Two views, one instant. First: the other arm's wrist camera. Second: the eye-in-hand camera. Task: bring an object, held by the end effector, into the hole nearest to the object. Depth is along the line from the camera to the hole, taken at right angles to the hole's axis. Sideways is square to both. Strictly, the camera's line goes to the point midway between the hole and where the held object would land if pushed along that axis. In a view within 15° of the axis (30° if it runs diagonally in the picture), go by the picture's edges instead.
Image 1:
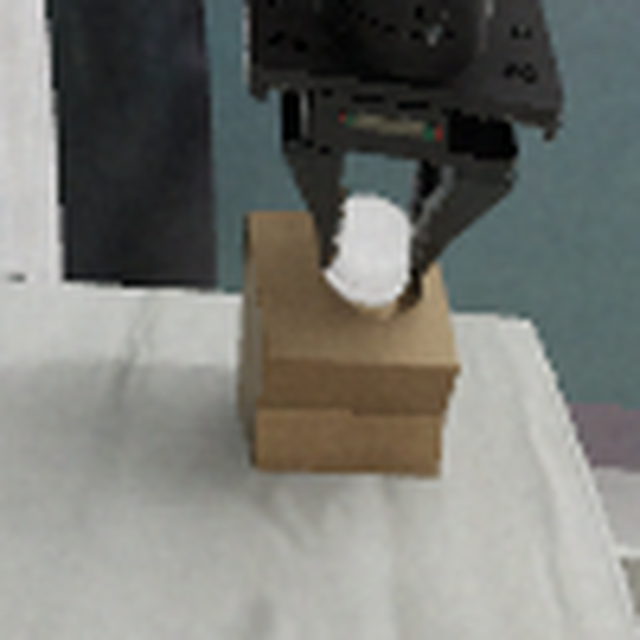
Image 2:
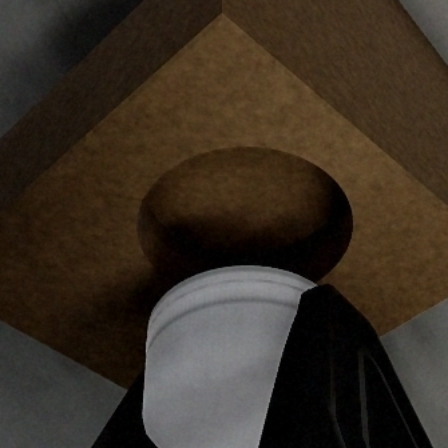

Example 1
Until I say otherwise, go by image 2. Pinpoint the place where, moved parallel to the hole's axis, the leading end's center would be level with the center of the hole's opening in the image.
(244, 278)
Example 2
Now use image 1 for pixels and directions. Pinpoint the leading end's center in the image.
(364, 269)
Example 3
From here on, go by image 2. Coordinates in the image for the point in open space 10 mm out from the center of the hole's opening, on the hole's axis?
(245, 274)
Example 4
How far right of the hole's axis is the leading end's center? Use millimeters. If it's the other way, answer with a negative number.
-0.2
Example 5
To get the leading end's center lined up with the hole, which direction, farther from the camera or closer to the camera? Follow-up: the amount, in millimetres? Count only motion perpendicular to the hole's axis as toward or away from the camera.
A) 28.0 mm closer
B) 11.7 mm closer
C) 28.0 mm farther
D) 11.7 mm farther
B
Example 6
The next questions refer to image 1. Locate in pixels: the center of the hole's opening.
(377, 278)
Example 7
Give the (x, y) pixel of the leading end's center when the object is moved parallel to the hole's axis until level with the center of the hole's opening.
(359, 294)
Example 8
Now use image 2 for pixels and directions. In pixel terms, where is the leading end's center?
(245, 331)
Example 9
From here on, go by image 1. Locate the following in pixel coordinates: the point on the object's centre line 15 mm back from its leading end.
(370, 238)
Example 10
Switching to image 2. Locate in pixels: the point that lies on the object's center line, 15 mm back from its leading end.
(247, 405)
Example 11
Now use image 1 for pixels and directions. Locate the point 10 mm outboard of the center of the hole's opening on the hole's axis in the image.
(380, 257)
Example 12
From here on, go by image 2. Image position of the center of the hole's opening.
(244, 230)
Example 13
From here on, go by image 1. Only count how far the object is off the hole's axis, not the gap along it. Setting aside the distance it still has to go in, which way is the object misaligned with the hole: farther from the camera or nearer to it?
Nearer
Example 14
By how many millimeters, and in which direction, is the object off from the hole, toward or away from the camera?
10.4 mm toward the camera
